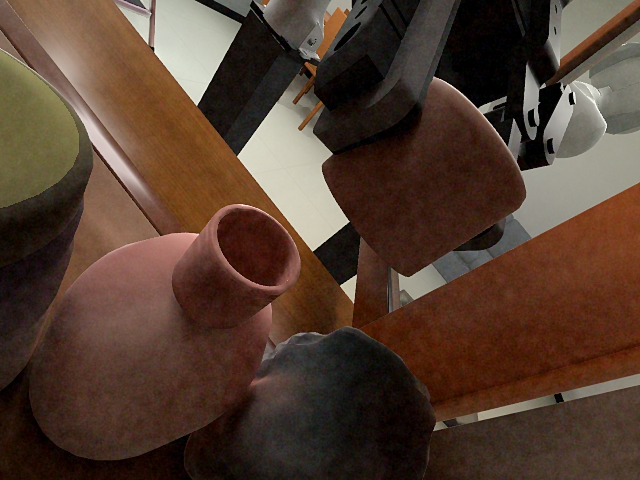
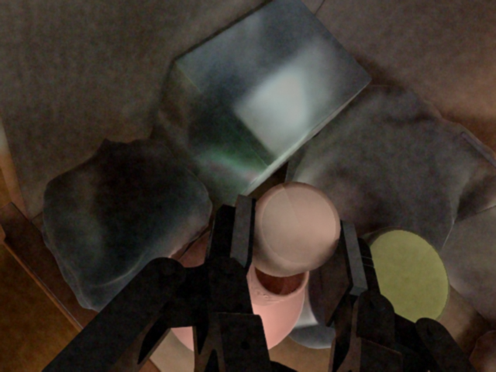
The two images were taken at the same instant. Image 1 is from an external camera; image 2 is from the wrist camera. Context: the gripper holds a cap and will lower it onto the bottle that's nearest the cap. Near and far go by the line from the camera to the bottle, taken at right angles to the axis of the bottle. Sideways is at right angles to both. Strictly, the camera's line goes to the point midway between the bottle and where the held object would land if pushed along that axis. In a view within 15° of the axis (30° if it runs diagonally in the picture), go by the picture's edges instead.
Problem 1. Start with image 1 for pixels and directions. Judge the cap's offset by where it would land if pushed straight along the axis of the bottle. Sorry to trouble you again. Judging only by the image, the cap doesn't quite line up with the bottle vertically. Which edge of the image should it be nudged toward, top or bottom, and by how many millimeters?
Top, 13.1 mm
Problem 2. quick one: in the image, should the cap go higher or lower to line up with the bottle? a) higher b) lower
a
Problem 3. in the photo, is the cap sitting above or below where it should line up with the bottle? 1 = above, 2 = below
2
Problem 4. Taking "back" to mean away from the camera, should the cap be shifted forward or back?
forward
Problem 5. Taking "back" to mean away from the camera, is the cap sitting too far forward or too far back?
too far back
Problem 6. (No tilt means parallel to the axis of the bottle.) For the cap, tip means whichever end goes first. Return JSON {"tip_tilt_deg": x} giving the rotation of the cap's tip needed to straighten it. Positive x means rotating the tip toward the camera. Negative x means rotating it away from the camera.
{"tip_tilt_deg": -10}
